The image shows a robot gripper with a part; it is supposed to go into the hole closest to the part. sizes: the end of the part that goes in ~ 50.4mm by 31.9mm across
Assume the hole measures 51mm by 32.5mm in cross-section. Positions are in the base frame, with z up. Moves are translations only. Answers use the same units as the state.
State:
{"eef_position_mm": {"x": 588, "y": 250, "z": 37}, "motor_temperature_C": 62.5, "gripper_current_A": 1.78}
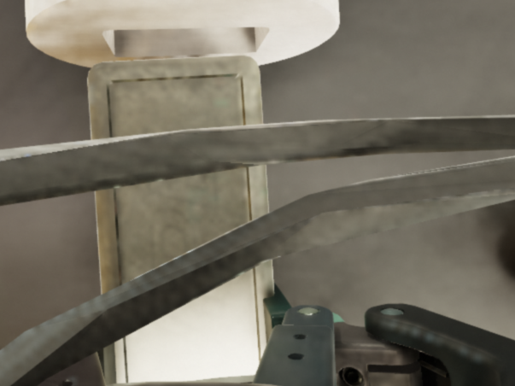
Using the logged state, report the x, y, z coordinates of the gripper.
{"x": 588, "y": 250, "z": 37}
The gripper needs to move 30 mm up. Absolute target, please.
{"x": 588, "y": 250, "z": 67}
